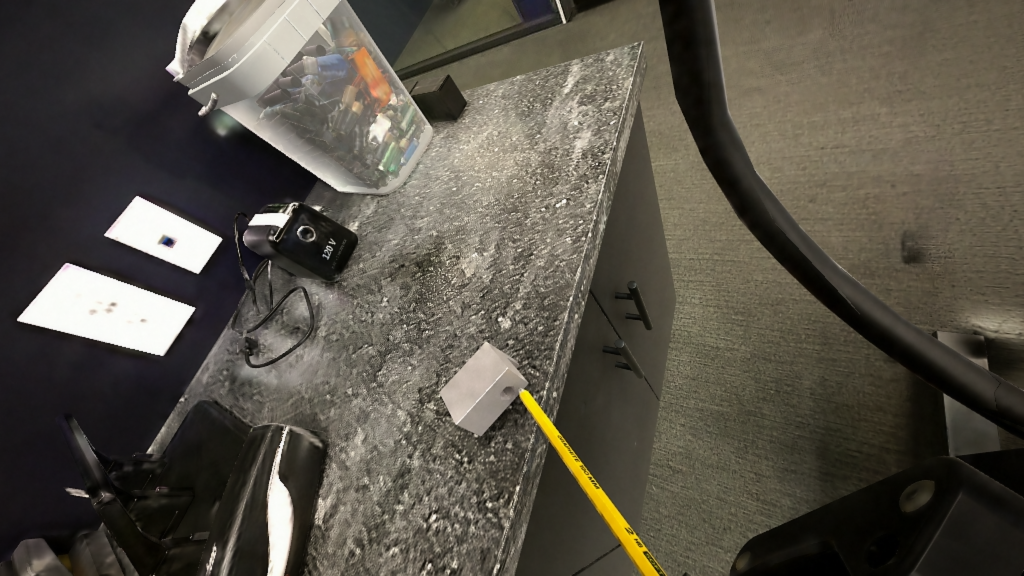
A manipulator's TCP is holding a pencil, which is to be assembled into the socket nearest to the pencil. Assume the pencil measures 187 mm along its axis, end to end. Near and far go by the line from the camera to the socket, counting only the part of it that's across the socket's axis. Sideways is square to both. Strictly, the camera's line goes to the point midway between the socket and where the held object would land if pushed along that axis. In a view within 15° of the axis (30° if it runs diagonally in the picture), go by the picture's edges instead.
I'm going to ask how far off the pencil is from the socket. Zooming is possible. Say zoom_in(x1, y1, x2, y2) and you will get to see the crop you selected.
zoom_in(480, 320, 580, 420)
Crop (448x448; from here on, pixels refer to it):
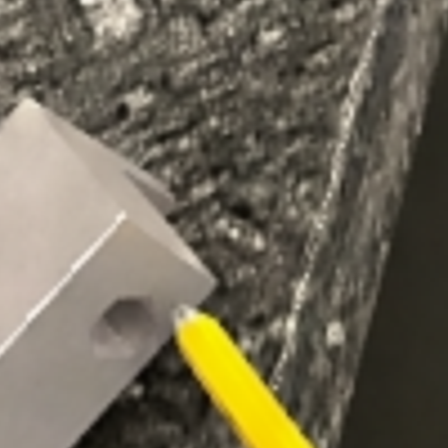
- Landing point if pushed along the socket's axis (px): [167, 295]
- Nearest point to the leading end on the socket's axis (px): [130, 335]
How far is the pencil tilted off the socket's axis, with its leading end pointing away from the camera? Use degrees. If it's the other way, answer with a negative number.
13.6
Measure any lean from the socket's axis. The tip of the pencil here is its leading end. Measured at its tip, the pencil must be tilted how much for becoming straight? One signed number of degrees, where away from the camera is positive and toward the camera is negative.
-13.6°
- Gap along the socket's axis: 2.1 mm
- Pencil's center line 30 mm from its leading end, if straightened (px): [274, 426]
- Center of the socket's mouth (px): [124, 327]
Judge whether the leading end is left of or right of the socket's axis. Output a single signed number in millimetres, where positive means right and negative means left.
8.8
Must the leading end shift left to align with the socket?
Yes
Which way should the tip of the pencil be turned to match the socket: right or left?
Left
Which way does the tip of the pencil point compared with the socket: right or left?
Right
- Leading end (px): [174, 303]
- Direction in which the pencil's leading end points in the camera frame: [-0.34, -0.24, 0.91]
